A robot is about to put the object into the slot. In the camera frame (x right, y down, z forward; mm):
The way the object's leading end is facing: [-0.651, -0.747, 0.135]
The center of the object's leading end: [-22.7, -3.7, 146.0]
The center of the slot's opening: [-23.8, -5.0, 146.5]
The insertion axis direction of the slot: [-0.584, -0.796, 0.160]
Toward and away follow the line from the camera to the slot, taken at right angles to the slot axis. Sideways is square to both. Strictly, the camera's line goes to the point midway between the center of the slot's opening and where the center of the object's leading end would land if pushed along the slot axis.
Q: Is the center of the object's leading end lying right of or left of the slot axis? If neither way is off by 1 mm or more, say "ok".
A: ok
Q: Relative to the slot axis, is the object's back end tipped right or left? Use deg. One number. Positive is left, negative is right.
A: -5
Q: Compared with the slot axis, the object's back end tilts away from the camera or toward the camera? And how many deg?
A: away, 1°
